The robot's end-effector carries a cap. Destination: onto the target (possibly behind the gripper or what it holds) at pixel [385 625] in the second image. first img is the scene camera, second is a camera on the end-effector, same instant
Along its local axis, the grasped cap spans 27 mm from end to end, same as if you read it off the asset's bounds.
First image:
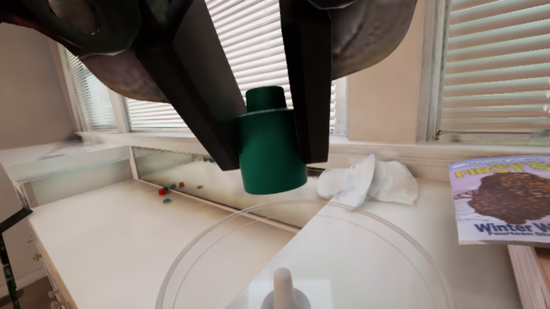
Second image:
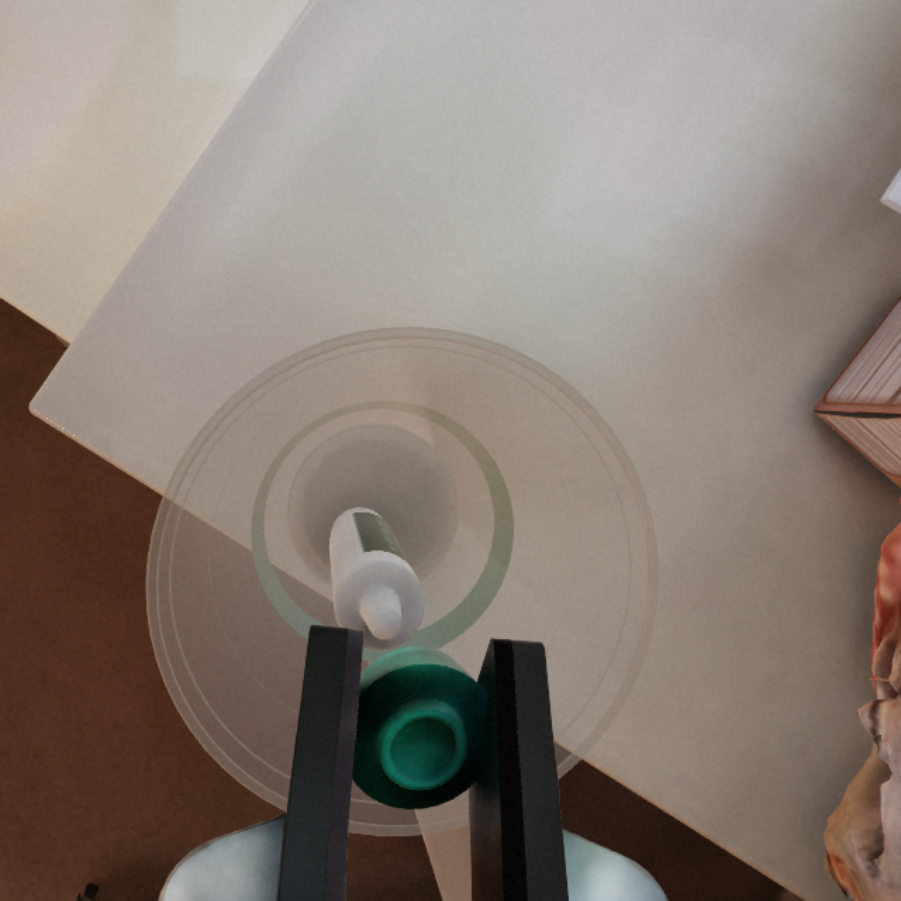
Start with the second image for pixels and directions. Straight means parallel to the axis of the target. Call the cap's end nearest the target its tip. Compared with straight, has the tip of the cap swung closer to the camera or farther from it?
farther
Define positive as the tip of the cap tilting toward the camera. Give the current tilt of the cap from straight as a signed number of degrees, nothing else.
-7.2
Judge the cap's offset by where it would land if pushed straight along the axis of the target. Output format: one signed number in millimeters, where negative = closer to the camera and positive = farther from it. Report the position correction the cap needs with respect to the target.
-4.0
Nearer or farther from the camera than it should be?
farther
